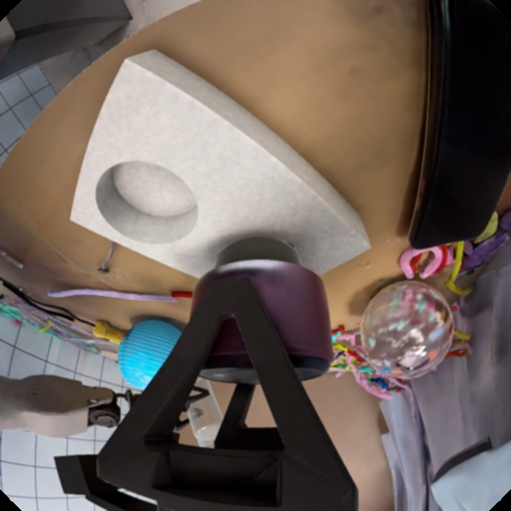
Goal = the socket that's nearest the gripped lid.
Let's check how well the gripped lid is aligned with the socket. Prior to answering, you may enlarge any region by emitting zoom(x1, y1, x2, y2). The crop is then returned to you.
zoom(170, 170, 380, 380)
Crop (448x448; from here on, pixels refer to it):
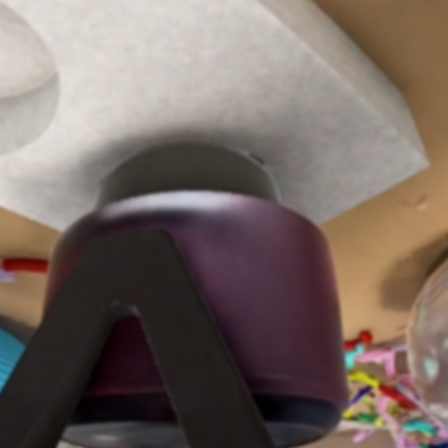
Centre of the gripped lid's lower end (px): (187, 194)
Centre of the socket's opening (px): (189, 205)
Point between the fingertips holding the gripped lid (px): (177, 307)
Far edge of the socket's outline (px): (190, 252)
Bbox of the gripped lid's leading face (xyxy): [102, 137, 273, 237]
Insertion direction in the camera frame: [-0.01, -0.80, 0.60]
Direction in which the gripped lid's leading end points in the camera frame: [0.00, -0.80, 0.59]
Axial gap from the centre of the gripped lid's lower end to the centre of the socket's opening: 3 mm
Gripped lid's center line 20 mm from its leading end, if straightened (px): (188, 260)
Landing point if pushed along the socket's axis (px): (187, 184)
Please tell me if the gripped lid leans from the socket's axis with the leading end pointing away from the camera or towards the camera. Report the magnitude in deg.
0°
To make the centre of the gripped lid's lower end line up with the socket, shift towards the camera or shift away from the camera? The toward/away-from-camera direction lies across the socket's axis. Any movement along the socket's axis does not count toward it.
Away
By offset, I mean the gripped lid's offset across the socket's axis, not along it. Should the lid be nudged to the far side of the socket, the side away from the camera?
Yes
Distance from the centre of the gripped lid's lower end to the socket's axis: 10 mm
